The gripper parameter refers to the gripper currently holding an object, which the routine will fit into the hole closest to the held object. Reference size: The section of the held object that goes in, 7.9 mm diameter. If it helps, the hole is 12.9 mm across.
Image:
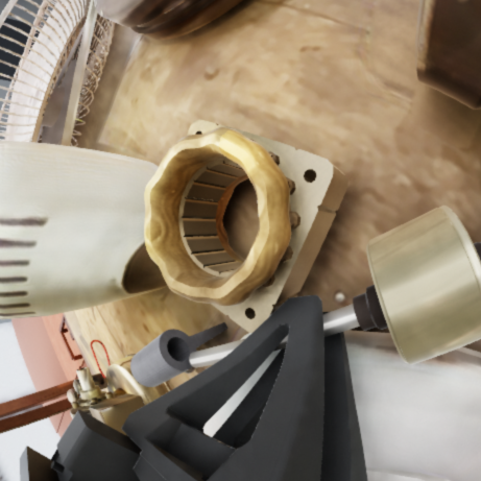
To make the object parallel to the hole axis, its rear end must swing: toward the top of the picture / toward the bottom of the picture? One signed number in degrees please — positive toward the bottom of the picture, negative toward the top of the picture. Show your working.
Leading end at (193, 360)
50 mm back along its center line: (278, 339)
If it were straight, that would be at (266, 316)
The difference has a component of 25.5 px toward the bottom of the picture
At about 2.56 px/mm, that's 25.5 / 2.56 = 10.0 mm
Its rear end leans asin(10.0 / 50) = 12° that way, so its leading end points toward the top of the picture
Answer: -12
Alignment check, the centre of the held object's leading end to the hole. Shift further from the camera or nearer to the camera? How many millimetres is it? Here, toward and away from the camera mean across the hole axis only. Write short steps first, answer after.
Leading end at (193, 360), hole at (178, 349)
Gap along the axis ≈ 1.3 mm
Pushed straight in, it lands at (192, 361)
Its miss has a component of 5.1 px further from the camera
Scale that way ≈ 1.54 px/mm
Offset = 5.1 / 1.54 = 3.3 mm
Answer: Nearer, 3.3 mm
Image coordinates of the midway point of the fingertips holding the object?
(314, 305)
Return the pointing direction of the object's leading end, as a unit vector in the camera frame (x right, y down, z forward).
[-0.76, 0.40, 0.51]
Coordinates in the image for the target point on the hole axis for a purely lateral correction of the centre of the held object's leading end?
(180, 348)
